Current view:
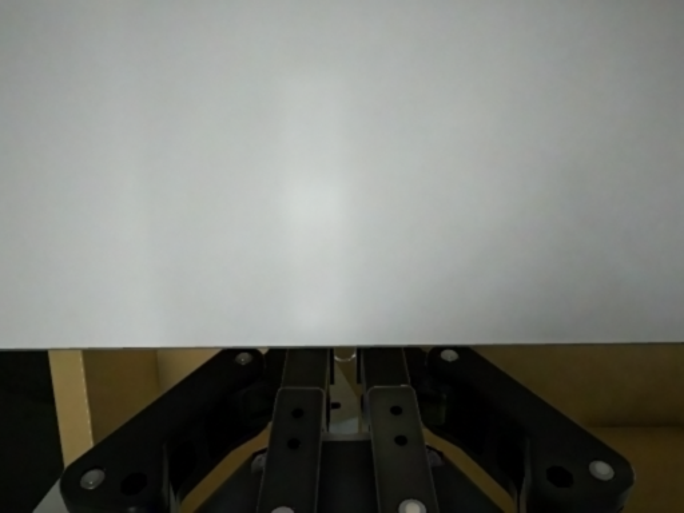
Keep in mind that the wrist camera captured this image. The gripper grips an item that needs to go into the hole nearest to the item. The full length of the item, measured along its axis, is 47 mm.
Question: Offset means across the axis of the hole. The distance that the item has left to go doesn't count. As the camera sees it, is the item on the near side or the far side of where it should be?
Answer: the near side

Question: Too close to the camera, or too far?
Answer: Too close.

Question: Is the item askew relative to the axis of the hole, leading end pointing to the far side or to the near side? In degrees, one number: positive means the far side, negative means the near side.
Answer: 8.6

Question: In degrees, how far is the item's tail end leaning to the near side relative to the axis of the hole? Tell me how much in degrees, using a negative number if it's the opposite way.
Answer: 8.6

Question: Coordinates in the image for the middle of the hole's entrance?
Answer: (320, 406)

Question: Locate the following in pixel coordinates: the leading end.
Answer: (344, 362)

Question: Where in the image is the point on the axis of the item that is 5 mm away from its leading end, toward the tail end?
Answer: (344, 350)

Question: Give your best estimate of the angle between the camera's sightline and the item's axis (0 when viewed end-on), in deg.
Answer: 57.4

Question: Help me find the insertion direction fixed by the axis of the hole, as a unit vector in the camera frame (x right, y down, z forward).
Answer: [0.00, 0.97, 0.23]

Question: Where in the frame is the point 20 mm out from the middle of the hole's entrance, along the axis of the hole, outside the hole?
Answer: (320, 360)

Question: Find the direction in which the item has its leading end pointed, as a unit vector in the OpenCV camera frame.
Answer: [0.00, 0.93, 0.38]

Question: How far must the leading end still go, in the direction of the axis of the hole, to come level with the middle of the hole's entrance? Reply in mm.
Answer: 22 mm

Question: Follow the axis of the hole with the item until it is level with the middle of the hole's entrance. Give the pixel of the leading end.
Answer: (344, 413)

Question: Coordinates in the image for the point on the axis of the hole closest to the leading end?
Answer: (320, 355)
